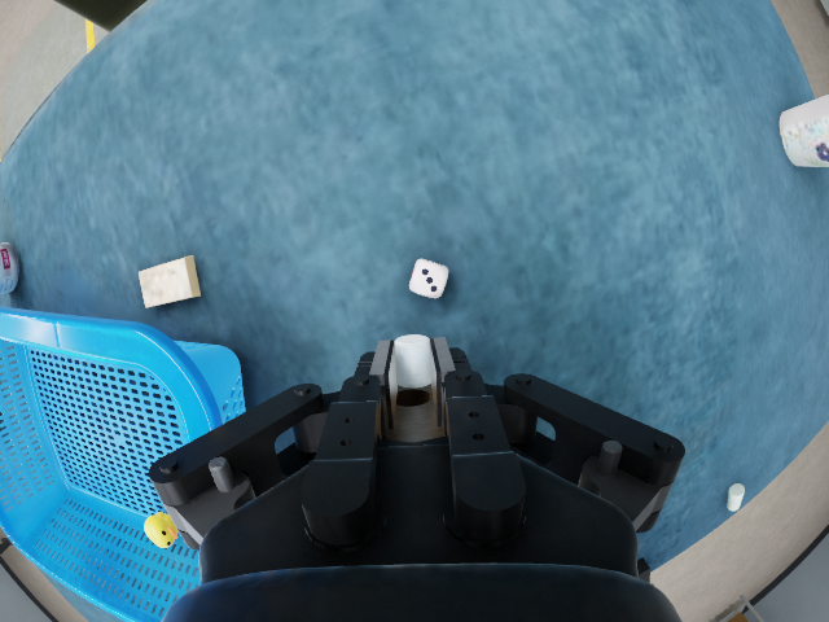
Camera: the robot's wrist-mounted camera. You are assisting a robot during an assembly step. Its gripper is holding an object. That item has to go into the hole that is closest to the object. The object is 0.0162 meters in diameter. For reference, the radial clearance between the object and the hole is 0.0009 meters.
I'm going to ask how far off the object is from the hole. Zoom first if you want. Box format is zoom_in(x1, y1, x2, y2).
zoom_in(360, 300, 490, 430)
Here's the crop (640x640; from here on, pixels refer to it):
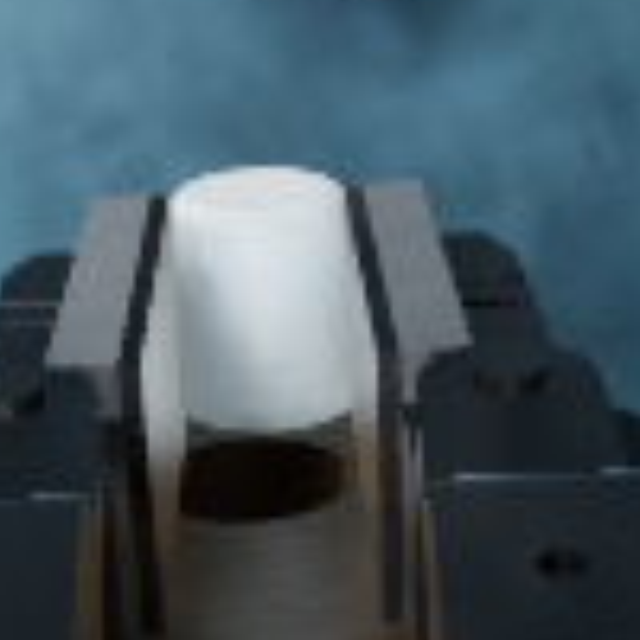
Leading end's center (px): (267, 394)
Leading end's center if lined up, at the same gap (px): (245, 386)
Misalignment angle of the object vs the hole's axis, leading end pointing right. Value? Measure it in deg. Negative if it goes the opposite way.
0
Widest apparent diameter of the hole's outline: 201 px
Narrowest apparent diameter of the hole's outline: 85 px
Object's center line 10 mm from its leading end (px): (262, 287)
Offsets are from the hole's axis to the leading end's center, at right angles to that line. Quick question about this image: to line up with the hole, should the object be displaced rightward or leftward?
It should be displaced leftward.
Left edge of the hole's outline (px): (149, 483)
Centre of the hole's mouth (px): (250, 478)
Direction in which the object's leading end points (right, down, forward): [0.04, 0.98, 0.21]
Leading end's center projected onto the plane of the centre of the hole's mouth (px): (272, 487)
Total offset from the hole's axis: 2.9 mm
